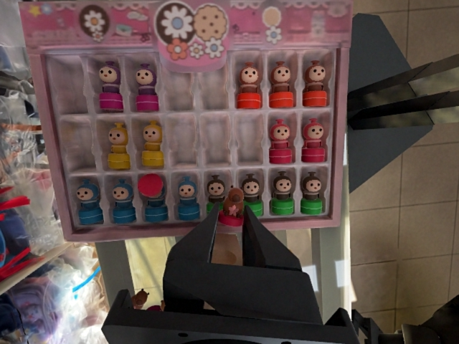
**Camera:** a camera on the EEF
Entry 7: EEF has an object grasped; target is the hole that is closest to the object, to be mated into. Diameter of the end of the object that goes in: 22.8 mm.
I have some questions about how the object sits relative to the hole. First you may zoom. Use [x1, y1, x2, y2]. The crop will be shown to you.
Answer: [160, 180, 280, 300]
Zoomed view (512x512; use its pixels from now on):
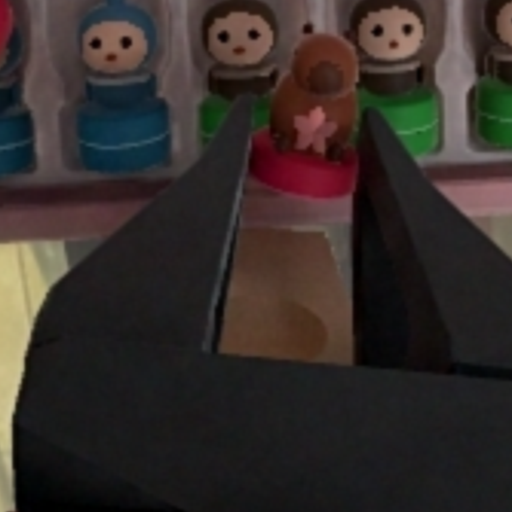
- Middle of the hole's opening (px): (265, 328)
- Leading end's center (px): (299, 174)
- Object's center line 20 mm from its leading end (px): (319, 81)
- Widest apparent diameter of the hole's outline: 127 px
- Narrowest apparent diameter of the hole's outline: 71 px
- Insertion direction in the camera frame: [-0.12, 0.98, 0.15]
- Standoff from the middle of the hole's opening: 35.8 mm
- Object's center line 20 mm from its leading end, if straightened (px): (312, 79)
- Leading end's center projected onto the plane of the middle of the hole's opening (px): (278, 337)

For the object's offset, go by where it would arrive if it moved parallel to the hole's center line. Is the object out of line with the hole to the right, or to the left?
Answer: right

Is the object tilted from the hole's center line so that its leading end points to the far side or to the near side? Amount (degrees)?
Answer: Far side, 1°

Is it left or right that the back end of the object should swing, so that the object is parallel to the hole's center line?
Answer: Left

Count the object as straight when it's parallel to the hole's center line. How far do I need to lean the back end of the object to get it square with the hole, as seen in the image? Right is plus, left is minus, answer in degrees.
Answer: -4°

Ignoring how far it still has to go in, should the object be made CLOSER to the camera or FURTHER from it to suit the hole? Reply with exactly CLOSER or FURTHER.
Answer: FURTHER

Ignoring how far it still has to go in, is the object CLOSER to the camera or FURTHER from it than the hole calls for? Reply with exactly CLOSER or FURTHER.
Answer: CLOSER
